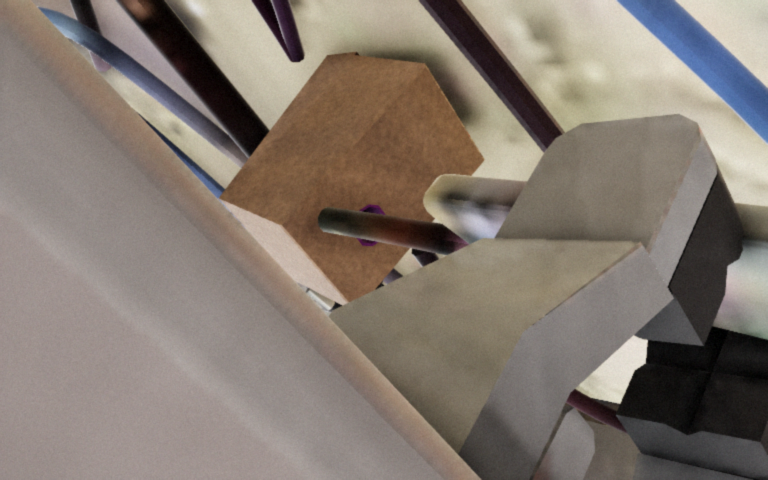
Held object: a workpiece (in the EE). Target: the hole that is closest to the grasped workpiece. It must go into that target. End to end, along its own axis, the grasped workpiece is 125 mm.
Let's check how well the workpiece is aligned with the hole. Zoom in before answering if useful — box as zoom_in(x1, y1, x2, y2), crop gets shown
zoom_in(150, 90, 420, 360)
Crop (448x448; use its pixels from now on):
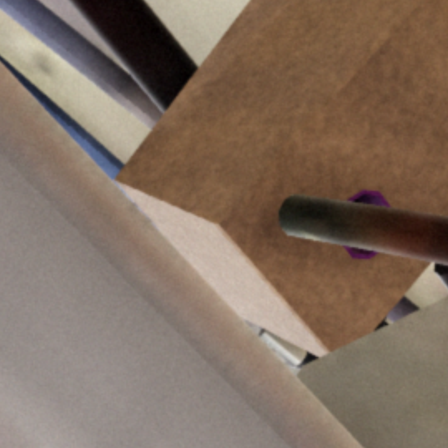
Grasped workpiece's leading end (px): (295,214)
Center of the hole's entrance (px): (366,224)
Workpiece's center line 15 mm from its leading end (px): (369,229)
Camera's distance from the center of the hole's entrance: 18.3 cm
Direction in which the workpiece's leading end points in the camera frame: [-0.60, -0.13, 0.79]
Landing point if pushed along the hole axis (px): (279,208)
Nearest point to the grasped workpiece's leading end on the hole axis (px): (382,230)

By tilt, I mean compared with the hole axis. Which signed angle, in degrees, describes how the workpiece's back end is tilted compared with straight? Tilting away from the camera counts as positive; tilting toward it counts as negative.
-2°

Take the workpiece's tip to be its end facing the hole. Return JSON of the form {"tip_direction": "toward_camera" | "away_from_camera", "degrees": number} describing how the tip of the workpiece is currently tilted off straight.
{"tip_direction": "away_from_camera", "degrees": 2}

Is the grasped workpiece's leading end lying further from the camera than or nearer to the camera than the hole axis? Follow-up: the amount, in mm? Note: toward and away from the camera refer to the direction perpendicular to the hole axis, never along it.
Nearer, 13.4 mm

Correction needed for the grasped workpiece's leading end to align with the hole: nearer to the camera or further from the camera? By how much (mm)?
Further, 13.4 mm

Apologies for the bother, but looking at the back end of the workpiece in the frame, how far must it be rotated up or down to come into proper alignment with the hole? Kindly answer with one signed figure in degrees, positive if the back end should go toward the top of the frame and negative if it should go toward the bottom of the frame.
-6°

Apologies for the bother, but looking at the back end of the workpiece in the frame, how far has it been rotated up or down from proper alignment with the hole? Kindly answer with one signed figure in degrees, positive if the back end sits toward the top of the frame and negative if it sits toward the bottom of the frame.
+6°
